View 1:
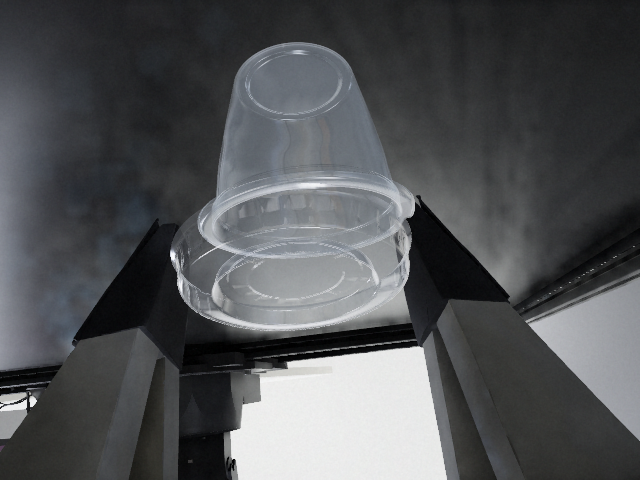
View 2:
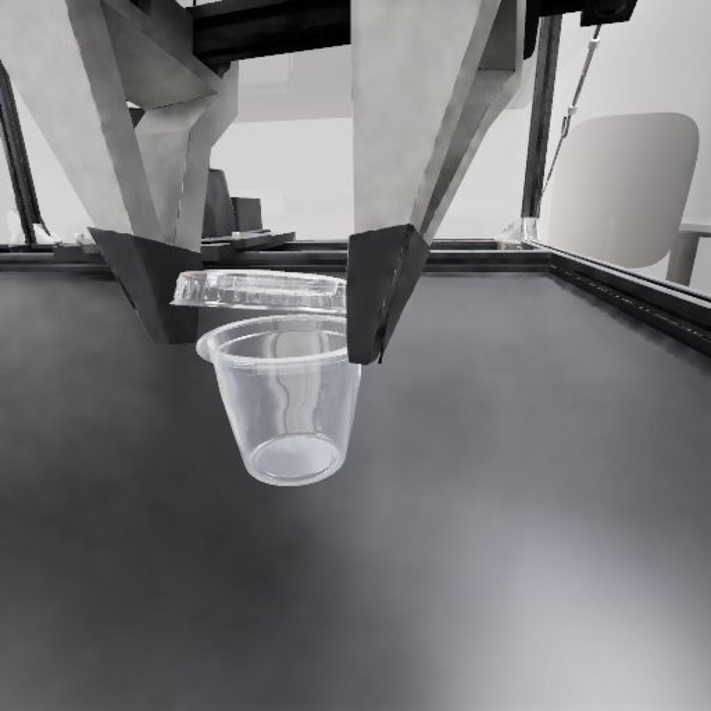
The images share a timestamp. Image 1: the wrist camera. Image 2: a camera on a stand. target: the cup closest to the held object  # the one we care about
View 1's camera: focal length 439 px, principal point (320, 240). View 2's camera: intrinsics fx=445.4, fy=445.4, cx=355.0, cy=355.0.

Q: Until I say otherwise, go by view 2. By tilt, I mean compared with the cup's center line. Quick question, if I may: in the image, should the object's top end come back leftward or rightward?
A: It should come back 6° leftward.
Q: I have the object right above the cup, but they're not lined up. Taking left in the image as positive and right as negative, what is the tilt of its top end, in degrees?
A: -6°
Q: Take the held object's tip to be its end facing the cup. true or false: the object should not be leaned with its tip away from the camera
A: false
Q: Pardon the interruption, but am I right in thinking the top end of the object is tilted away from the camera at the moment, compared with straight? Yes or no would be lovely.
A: Yes
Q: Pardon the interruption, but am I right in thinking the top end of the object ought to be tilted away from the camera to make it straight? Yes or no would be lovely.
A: No
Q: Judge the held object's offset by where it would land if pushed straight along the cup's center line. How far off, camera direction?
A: 1.4 mm too far from the camera.
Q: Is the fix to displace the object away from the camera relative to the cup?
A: No
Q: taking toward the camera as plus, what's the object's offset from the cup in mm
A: -1.4 mm
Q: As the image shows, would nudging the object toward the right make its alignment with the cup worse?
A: No
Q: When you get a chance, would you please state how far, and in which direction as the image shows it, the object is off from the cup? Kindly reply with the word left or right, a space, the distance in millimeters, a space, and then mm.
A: left 3.2 mm
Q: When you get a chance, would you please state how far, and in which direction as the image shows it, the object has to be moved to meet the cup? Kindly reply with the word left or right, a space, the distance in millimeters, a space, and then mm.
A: right 3.2 mm
